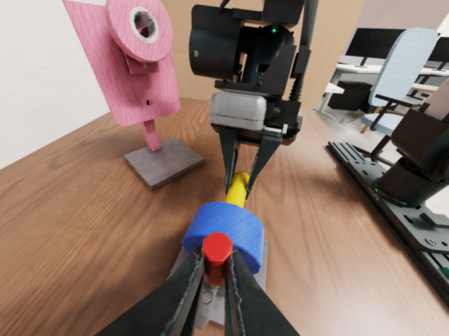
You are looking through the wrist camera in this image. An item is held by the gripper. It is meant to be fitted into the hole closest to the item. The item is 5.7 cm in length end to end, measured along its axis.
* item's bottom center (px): [215, 287]
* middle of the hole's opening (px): [206, 295]
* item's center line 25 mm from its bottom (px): [216, 272]
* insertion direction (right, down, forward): [-0.06, 0.76, 0.65]

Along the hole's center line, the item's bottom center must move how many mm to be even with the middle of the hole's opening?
Hard to tell from nearly end-on: roughly 0 to 13 mm. A look from the side would settle it.
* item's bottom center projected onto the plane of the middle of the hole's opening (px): [215, 288]
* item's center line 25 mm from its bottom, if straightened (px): [215, 277]

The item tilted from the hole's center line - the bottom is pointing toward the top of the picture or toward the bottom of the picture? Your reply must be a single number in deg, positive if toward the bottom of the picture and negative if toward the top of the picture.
+6

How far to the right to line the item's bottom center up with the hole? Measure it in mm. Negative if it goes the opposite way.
-6

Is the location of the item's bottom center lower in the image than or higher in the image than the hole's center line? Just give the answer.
higher
